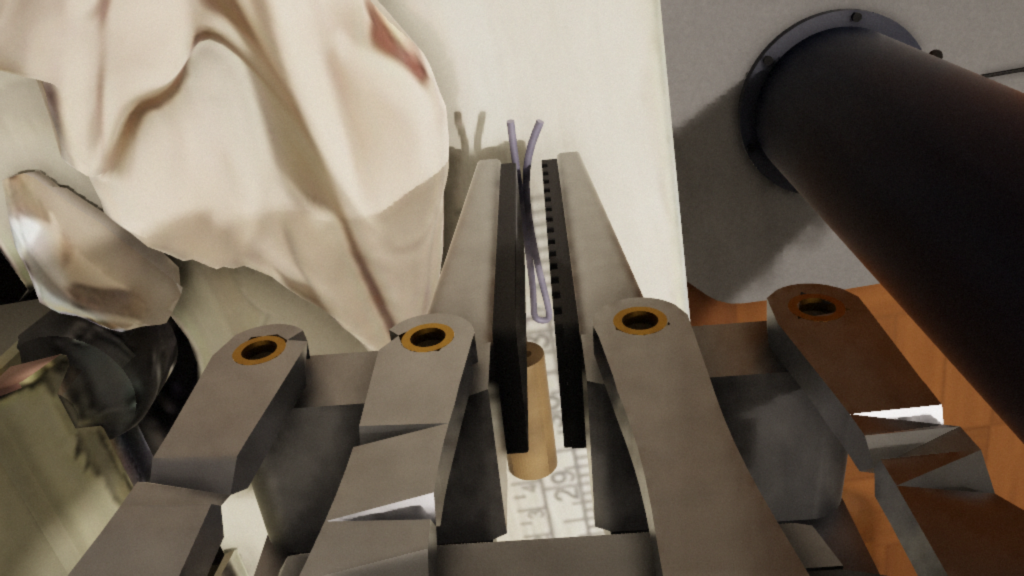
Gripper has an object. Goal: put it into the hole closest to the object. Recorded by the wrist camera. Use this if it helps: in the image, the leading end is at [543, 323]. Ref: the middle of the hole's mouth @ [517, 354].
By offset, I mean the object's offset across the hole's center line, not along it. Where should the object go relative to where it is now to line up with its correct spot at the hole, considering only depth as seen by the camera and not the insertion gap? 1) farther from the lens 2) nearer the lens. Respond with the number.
2
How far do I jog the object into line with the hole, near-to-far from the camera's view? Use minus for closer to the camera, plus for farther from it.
-9 mm
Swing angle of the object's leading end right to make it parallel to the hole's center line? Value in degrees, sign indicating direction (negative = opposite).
-0.9
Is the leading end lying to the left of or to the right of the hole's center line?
right
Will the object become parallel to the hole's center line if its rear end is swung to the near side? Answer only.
no
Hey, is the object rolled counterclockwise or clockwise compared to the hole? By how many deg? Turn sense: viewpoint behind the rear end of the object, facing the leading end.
counterclockwise, 0.4 degrees
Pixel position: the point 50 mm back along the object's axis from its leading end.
[516, 123]
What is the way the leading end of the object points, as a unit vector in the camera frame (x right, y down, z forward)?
[0.13, 0.78, 0.61]
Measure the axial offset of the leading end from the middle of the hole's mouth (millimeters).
2 mm
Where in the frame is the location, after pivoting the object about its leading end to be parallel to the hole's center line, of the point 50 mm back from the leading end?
[517, 105]
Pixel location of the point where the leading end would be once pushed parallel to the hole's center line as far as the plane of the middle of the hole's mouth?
[544, 330]
